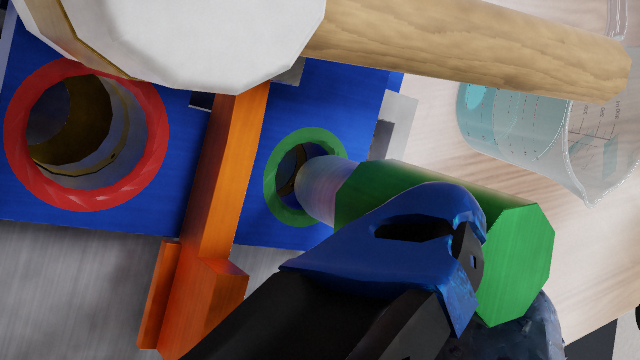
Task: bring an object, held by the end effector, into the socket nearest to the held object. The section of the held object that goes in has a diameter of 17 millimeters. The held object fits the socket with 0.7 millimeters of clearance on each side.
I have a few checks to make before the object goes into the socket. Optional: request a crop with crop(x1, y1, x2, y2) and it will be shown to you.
crop(230, 120, 390, 280)
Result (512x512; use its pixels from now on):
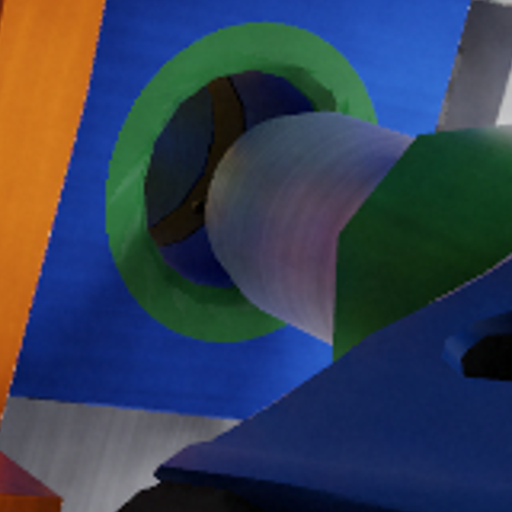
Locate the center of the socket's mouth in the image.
(249, 185)
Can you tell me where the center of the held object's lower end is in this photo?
(279, 201)
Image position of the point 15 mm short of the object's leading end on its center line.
(388, 247)
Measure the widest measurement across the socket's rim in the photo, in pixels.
242 px
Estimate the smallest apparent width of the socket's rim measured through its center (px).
193 px
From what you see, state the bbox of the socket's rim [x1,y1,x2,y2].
[146, 67, 346, 299]
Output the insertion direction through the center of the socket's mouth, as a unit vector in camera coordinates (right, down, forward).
[-0.56, -0.22, 0.80]
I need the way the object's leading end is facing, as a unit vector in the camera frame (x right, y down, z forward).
[-0.55, -0.23, 0.80]
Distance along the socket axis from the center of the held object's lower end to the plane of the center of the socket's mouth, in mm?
3 mm
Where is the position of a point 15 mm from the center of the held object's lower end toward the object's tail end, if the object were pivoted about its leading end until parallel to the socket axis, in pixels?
(389, 247)
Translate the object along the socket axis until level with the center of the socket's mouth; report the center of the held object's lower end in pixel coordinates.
(262, 194)
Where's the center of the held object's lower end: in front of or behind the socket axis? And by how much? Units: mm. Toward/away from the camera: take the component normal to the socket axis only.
Behind, 2 mm
